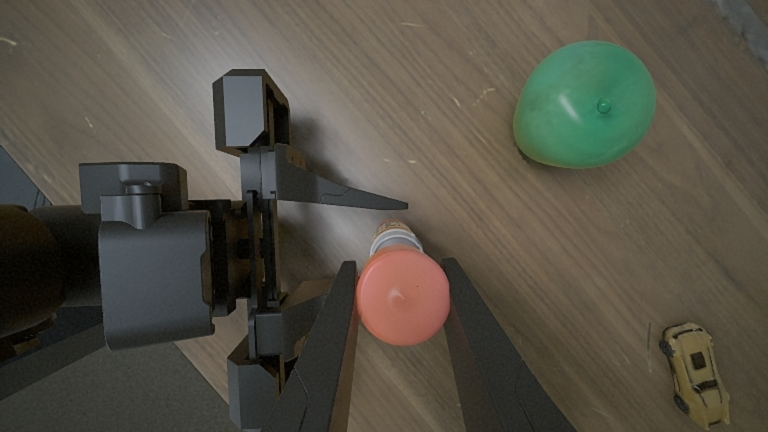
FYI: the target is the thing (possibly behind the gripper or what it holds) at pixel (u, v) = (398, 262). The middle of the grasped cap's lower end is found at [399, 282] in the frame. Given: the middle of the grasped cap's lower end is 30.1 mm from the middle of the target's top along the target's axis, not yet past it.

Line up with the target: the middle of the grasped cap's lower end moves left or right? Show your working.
Leading end at [399, 282], target at [398, 262]
Gap along the axis ≈ 30.1 mm
Pushed straight on, it lands at [396, 265]
Its miss has a component of 1.8 px left
Scale that way ≈ 2.25 px/mm
Offset = 1.8 / 2.25 = 0.8 mm
=> Right

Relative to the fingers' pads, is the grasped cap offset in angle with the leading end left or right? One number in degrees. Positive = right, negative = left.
1

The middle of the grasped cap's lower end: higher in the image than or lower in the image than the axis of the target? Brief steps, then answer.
Leading end at [399, 282], target at [398, 262]
Gap along the axis ≈ 30.1 mm
Pushed straight on, it lands at [396, 265]
Its miss has a component of 3.4 px down in the image
Scale that way ≈ 2.23 px/mm
Offset = 3.4 / 2.23 = 1.5 mm
=> Lower

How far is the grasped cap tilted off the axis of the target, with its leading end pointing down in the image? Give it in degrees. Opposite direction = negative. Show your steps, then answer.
Leading end at [399, 282]
20 mm back along its center line: [402, 294]
If it were straight, that would be at [402, 300]
The difference has a component of 5.6 px up in the image
At about 3.37 px/mm, that's 5.6 / 3.37 = 1.7 mm
Its back end leans asin(1.7 / 20) = 5° that way, so its leading end points down in the image
=> 5

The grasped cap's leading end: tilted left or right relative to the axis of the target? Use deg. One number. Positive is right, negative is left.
0

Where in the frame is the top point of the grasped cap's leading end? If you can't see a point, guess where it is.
[399, 244]

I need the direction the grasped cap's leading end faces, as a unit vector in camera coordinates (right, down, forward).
[0.00, 0.03, 1.00]
